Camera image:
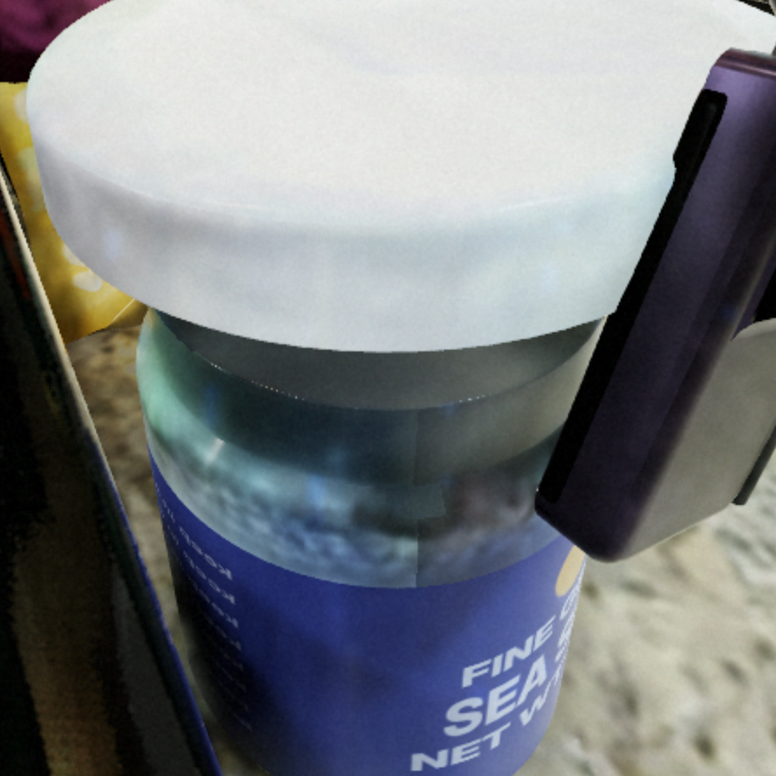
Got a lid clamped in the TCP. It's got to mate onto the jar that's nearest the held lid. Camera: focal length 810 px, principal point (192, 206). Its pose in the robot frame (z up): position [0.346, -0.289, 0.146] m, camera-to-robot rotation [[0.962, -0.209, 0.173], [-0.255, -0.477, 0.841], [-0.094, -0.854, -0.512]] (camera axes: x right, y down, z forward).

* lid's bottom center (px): (362, 135)
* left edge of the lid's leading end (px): (59, 138)
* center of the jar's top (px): (363, 240)

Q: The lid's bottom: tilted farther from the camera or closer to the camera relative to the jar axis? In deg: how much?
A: farther, 1°
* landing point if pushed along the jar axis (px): (360, 303)

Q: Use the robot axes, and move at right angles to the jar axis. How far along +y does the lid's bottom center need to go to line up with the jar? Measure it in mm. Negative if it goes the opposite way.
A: 11.8

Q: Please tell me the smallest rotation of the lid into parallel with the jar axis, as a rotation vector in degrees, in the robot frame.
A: [0, 1, 0]
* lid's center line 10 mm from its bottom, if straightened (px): (364, 42)
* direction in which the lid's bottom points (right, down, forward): [0.11, 0.85, 0.52]

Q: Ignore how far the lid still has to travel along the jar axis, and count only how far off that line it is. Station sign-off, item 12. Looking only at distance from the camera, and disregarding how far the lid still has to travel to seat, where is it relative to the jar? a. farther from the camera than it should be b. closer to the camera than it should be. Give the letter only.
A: b

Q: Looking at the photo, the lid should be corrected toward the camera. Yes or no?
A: No
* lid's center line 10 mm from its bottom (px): (363, 42)

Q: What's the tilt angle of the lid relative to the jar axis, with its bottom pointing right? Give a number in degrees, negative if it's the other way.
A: 1

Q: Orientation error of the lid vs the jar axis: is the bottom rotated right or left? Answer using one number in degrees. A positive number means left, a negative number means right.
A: -1

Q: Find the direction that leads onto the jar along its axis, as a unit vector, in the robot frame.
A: [0.00, 0.00, -1.00]
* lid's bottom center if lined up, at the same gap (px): (366, 84)

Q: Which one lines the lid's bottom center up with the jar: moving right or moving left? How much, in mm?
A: right, 0.3 mm
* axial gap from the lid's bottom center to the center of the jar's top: 22.0 mm
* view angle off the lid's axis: 63°

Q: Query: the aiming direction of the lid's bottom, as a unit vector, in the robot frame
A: [0.02, 0.01, -1.00]
